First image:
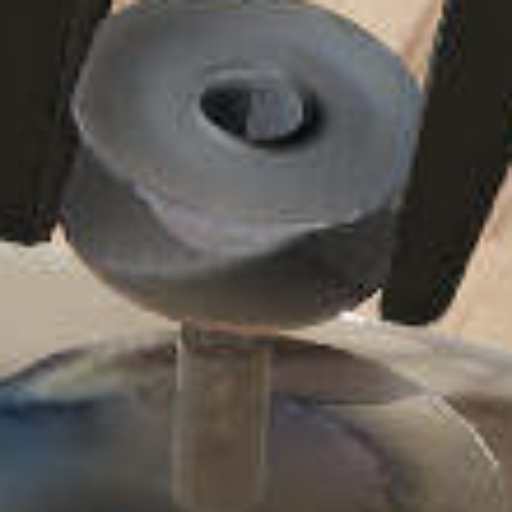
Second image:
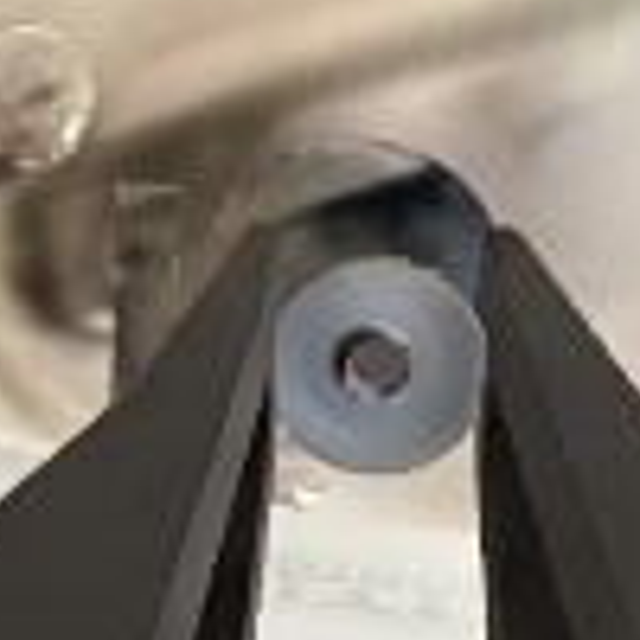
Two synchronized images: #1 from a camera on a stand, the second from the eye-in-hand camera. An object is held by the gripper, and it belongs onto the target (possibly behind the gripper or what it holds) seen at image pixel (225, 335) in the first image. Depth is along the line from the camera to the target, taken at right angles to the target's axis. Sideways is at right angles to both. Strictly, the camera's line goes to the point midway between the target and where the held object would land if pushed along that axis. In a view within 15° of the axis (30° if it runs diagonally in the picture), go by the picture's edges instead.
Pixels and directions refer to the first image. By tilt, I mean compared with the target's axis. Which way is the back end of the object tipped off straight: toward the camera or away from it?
The back end is tipped toward the camera.
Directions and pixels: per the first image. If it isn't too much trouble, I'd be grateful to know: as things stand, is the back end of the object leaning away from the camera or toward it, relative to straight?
Toward
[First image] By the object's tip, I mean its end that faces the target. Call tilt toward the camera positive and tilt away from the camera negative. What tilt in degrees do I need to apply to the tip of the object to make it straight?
+10°
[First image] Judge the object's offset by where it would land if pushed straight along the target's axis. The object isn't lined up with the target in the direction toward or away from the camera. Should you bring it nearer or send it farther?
Nearer
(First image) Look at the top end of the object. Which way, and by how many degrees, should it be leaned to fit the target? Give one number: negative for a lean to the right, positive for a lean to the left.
+6°
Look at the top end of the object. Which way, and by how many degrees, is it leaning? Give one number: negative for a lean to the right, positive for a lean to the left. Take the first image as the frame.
-6°
